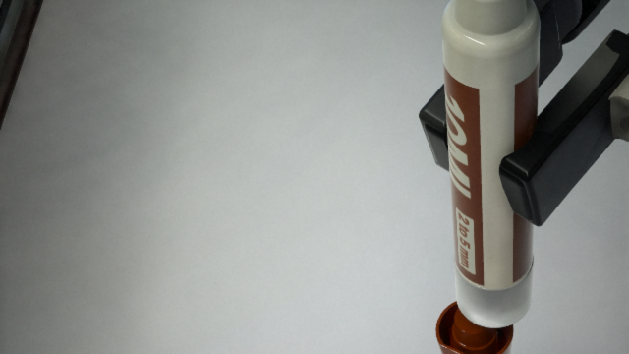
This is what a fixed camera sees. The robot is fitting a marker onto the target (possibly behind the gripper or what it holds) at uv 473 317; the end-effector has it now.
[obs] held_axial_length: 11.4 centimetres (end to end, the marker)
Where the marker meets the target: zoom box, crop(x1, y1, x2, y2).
crop(390, 194, 550, 354)
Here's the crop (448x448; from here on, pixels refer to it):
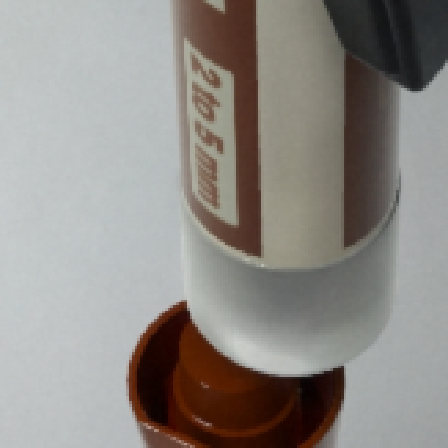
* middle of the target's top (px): (233, 345)
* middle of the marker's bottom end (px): (290, 287)
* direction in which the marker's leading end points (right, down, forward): [0.13, 0.62, 0.77]
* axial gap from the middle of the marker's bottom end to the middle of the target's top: 3.0 mm
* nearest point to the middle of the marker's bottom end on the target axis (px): (232, 326)
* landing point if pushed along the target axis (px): (290, 306)

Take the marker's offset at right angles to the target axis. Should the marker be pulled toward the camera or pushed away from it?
pulled

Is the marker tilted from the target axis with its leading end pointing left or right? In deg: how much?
1° left

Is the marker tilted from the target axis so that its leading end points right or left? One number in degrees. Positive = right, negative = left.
-1
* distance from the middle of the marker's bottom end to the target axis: 6.3 mm
